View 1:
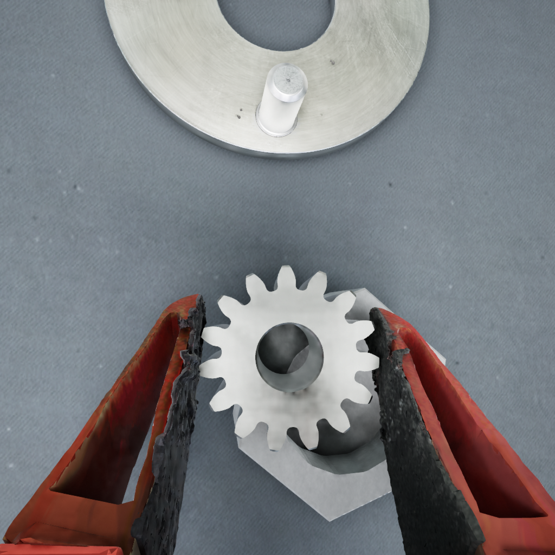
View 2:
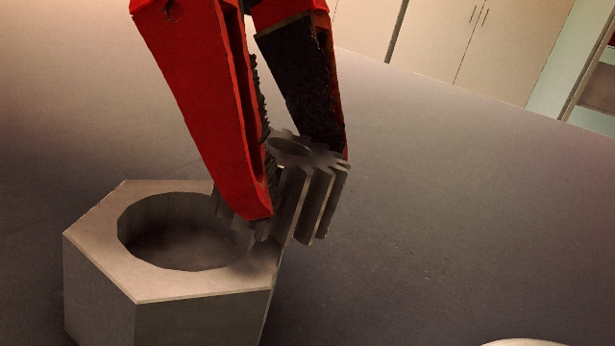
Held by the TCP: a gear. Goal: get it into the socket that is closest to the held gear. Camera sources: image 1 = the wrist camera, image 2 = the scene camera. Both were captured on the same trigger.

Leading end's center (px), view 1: (283, 347)
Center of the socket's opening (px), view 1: (348, 401)
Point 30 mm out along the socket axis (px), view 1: (391, 431)
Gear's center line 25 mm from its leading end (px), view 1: (289, 356)
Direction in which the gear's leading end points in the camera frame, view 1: [-0.04, 0.10, 0.99]
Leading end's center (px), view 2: (270, 212)
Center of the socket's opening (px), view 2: (189, 226)
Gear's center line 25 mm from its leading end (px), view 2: (290, 147)
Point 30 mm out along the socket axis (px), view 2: (200, 143)
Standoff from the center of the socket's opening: 4.2 mm
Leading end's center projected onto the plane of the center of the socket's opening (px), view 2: (267, 222)
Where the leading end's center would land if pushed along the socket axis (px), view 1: (281, 346)
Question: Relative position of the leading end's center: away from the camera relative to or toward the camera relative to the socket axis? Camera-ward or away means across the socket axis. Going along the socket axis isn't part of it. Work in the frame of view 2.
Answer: Away
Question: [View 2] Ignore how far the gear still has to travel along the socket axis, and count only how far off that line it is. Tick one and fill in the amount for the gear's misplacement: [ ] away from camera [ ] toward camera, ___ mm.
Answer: Away from camera, 9.5 mm
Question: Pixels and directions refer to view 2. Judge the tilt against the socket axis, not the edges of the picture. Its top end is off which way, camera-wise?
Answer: Away from the camera.
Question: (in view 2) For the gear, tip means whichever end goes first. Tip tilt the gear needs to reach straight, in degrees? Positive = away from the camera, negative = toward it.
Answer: +5.3°
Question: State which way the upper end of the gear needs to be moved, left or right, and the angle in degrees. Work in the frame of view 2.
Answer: Left, 4.3 degrees
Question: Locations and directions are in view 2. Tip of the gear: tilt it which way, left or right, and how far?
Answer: 4.3° to the right
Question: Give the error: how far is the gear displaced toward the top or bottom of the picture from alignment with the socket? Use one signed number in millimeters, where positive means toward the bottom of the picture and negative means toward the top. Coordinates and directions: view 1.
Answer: -17.3 mm
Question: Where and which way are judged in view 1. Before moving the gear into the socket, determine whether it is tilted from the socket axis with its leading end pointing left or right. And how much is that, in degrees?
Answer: Right, 6.7°
